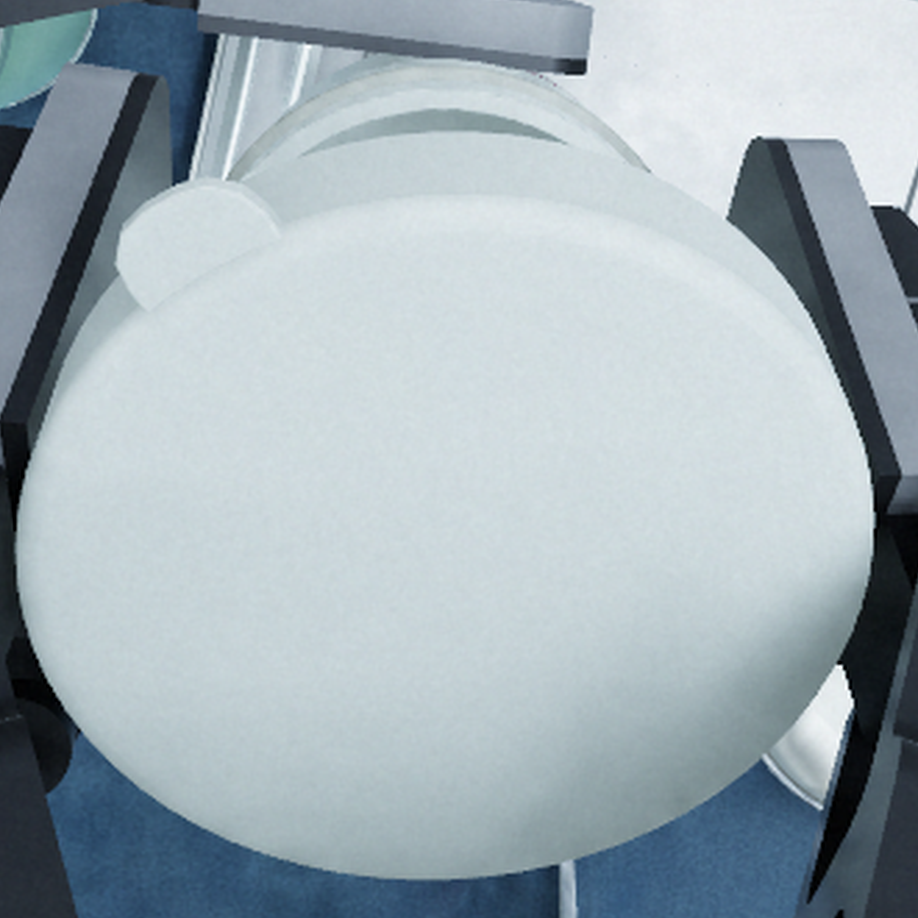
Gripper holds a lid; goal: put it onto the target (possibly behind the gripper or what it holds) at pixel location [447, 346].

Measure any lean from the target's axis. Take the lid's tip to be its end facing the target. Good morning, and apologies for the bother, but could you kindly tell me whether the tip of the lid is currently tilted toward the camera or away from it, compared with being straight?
Toward
